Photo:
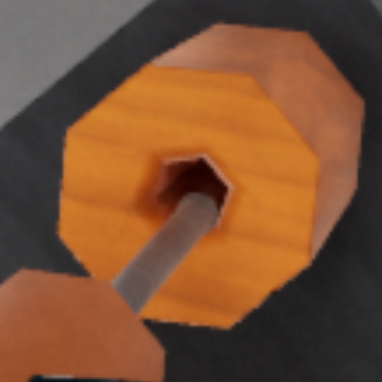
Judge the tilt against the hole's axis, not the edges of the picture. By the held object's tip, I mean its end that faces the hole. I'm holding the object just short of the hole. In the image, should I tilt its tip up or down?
Down
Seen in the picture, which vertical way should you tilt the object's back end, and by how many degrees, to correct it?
Up, 5°
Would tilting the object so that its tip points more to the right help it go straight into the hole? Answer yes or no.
no
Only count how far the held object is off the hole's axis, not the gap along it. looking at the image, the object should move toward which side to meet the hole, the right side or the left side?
the left side
